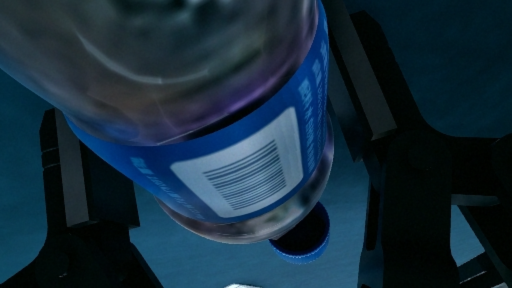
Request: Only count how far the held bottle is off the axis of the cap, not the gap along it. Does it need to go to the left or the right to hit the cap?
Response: right
